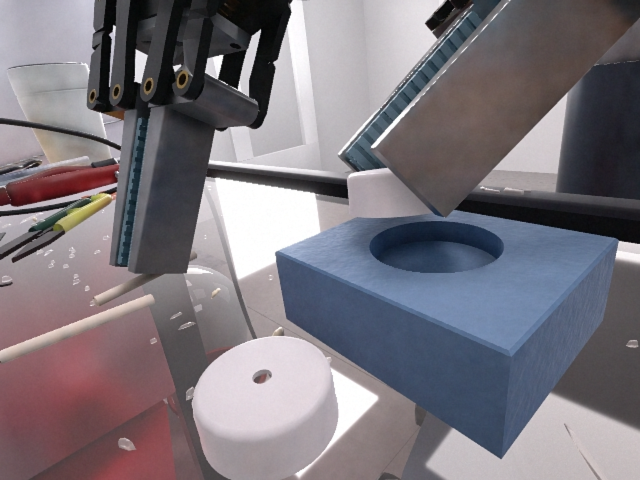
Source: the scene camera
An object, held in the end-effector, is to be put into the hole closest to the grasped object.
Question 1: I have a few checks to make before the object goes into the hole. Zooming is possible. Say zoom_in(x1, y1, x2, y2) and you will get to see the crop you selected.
zoom_in(300, 70, 630, 400)
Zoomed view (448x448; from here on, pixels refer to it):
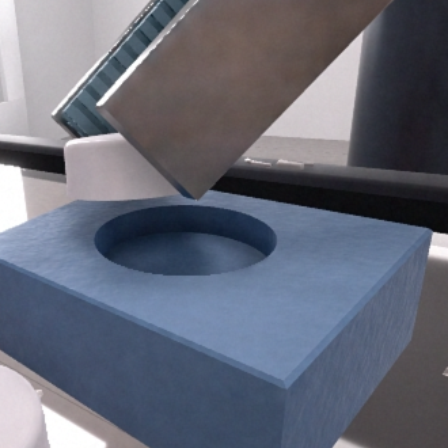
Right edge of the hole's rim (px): (275, 233)
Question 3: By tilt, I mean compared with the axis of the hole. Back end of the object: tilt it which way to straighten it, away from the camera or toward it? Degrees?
Toward the camera, 10°
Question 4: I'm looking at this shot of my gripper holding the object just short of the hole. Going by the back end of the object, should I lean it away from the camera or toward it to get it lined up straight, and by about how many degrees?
Toward the camera, 10°
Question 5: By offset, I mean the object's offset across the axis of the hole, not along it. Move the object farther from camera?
No
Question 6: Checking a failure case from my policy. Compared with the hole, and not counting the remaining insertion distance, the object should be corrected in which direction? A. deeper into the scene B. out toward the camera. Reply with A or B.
B
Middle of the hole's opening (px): (180, 235)
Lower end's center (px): (137, 187)
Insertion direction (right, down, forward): [0.12, 0.92, 0.38]
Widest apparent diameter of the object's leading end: 146 px
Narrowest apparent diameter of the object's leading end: 21 px
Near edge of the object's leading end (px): (134, 199)
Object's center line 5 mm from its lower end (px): (136, 164)
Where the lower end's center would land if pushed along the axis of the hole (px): (138, 221)
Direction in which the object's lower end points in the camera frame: [0.12, 0.97, 0.20]
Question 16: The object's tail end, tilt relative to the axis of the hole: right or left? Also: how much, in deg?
2° left
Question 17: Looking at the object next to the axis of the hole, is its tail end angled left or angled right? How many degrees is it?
2° left
